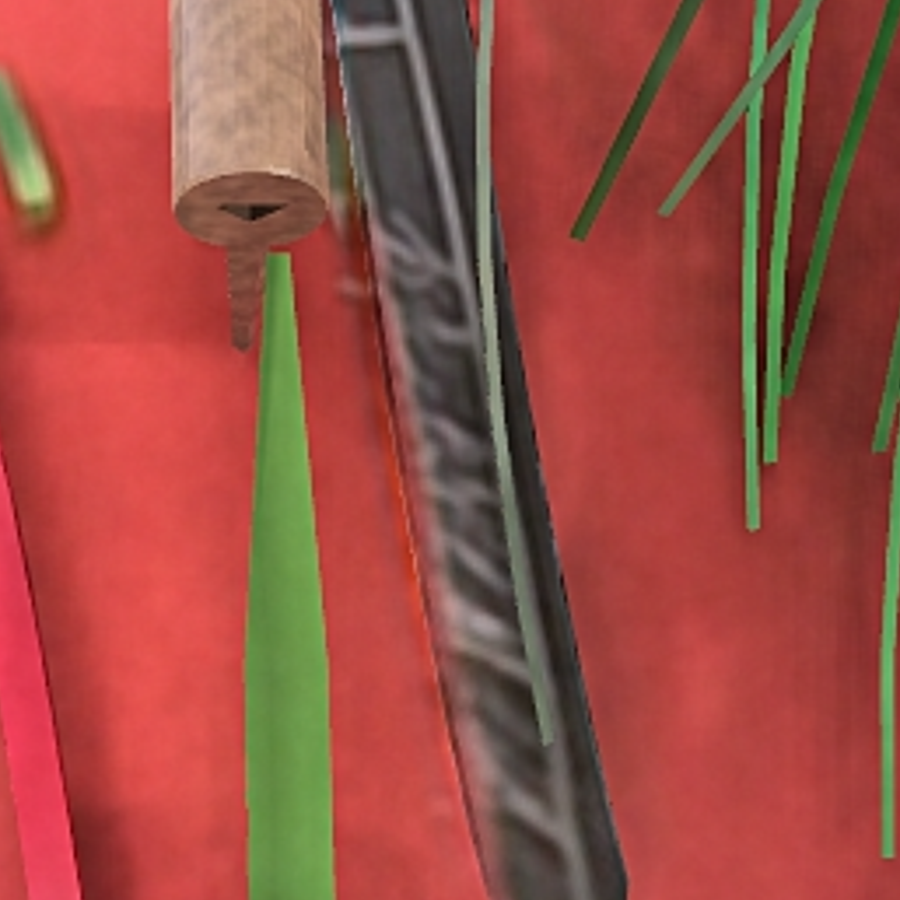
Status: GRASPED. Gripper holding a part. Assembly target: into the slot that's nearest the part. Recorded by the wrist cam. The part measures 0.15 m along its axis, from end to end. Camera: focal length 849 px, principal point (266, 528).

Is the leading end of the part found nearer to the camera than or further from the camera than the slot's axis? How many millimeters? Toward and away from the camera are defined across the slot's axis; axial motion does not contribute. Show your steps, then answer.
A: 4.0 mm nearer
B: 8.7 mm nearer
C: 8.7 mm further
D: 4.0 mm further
Leading end at (277, 254), slot at (251, 213)
Gap along the axis ≈ 6.2 mm
Pushed straight in, it lands at (275, 191)
Its miss has a component of 21.2 px nearer to the camera
Scale that way ≈ 5.33 px/mm
Offset = 21.2 / 5.33 = 4.0 mm
Answer: A
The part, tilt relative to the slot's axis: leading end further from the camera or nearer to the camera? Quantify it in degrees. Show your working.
If it were straight, the part would be seen about 65° from end-on
It's seen about 70° from end-on
Its rear end leans 70 - 65 = 5° further from the camera, so its leading end points nearer to the camera
Answer: 5 degrees nearer
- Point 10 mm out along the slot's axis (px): (253, 311)
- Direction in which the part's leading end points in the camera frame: [-0.03, -1.00, 0.04]
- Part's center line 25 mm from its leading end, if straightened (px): (286, 522)
